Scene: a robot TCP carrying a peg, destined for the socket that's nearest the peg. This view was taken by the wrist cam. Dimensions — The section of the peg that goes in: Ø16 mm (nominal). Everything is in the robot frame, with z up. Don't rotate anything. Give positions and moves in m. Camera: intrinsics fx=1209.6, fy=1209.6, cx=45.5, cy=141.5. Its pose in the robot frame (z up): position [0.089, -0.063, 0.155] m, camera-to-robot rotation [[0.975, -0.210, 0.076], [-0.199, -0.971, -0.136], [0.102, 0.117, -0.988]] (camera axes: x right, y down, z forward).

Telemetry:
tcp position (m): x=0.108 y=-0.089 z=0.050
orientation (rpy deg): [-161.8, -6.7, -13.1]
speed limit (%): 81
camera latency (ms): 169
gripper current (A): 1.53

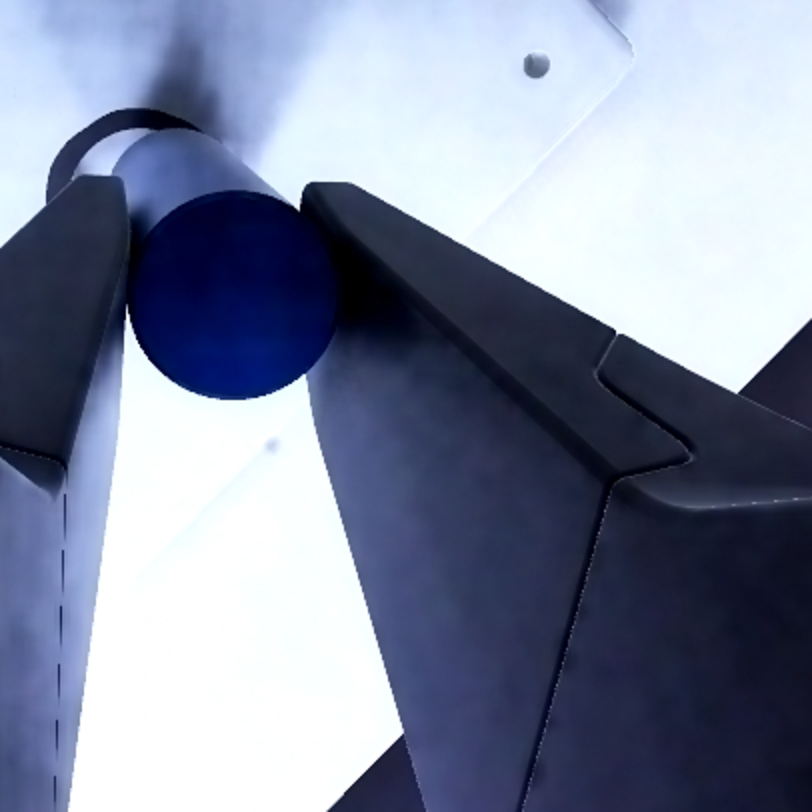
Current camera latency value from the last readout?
169 ms
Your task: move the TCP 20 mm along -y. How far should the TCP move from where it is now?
x=0.000 y=-0.020 z=0.000
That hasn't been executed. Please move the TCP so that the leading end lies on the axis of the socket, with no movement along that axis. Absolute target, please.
x=0.105 y=-0.089 z=0.050
